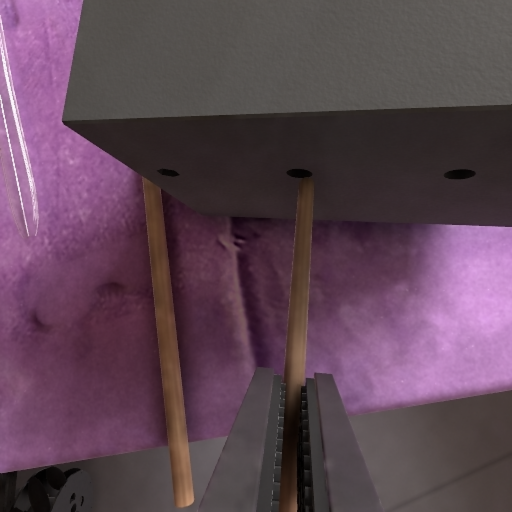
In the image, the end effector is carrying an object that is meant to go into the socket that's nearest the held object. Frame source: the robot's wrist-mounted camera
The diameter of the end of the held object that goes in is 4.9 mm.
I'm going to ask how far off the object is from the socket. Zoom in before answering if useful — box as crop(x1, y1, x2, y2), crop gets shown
crop(240, 150, 370, 280)
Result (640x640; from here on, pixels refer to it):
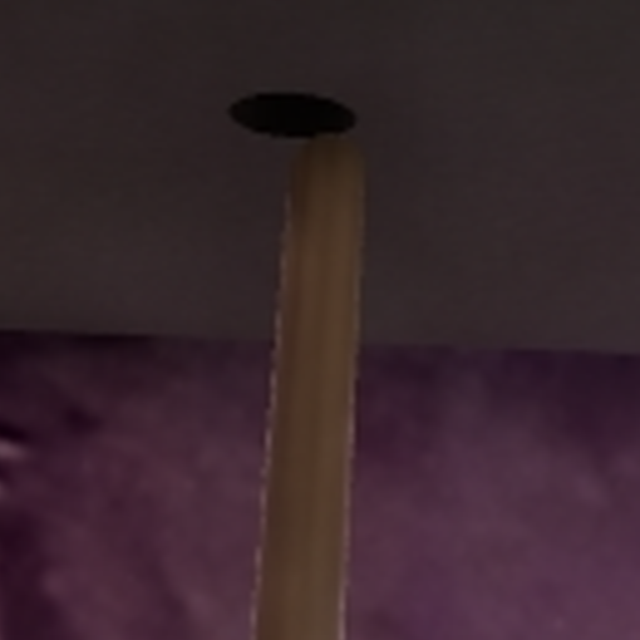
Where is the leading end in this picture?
(329, 139)
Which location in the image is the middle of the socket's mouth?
(292, 116)
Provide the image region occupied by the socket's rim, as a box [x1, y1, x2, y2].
[227, 92, 357, 138]
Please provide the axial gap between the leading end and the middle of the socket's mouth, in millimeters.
1.9 mm
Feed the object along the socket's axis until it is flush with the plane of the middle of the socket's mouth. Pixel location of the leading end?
(332, 106)
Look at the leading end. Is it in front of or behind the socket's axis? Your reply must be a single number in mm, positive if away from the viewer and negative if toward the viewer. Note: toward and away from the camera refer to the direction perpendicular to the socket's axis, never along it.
-1.9
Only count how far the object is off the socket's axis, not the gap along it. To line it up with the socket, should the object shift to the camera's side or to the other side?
the other side
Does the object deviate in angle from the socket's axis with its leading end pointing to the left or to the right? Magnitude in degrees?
Left, 1°
